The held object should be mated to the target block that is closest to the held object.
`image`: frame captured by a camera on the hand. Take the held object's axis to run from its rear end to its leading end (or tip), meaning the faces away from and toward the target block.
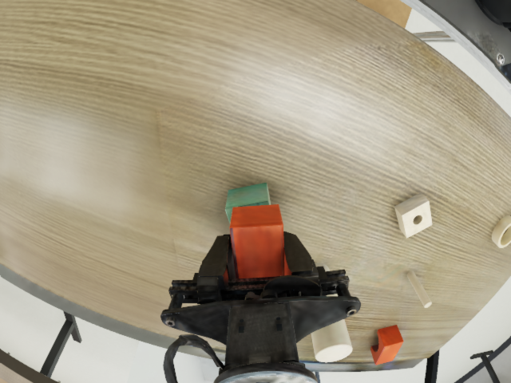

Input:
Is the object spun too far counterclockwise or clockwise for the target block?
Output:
Clockwise
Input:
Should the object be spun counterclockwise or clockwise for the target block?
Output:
Counterclockwise
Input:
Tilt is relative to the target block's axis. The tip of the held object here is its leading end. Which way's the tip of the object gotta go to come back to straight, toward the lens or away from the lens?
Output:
Toward
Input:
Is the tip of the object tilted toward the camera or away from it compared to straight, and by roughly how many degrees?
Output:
Away from the camera, 9°
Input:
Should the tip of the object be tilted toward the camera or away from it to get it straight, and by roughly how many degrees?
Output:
Toward the camera, 9°
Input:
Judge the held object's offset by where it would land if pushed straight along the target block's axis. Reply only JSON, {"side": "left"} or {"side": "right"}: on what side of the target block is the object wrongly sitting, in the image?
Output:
{"side": "right"}
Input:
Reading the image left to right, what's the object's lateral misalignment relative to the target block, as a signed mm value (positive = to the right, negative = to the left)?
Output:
+2 mm
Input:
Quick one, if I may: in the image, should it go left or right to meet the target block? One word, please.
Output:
left
